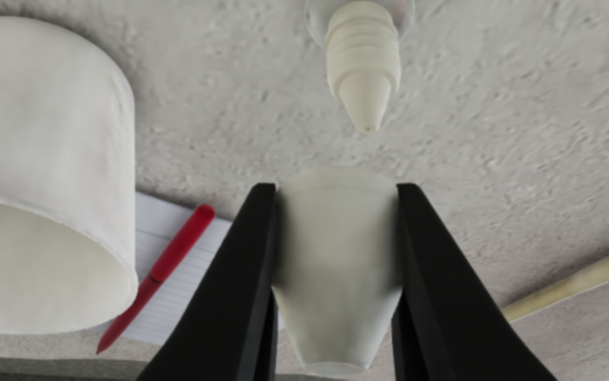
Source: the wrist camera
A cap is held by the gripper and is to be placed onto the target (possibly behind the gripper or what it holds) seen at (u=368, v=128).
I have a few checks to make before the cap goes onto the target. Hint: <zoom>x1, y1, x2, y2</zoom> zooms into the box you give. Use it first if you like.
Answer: <zoom>90, 0, 460, 370</zoom>
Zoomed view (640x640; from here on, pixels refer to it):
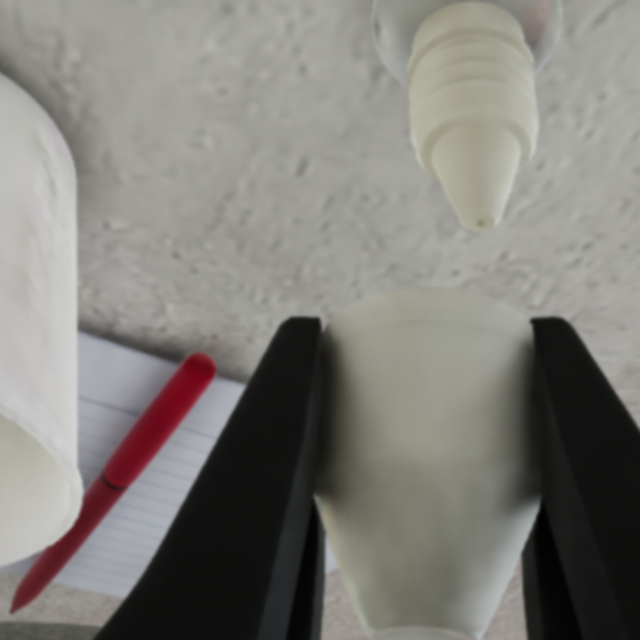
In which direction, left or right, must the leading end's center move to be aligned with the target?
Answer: right
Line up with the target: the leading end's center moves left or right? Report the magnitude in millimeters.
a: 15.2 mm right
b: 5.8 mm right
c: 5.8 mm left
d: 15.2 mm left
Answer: b
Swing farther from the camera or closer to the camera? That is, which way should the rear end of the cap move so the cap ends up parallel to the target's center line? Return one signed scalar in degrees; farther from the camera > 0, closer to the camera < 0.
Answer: -3
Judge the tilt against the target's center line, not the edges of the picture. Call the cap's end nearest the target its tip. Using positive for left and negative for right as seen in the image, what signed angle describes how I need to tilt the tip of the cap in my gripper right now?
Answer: 5°
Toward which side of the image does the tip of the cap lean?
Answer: Right
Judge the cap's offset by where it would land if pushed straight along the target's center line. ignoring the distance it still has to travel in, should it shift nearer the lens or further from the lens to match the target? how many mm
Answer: further from the lens, 2.2 mm
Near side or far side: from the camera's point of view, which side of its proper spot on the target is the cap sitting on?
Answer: Near side
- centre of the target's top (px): (481, 223)
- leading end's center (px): (430, 346)
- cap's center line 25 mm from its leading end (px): (423, 629)
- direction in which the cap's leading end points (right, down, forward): [0.05, -0.85, 0.52]
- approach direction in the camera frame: [-0.02, -0.82, 0.58]
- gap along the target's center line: 15.6 mm
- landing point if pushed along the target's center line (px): (420, 214)
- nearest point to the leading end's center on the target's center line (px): (496, 354)
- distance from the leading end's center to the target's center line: 6.2 mm
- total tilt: 6 deg
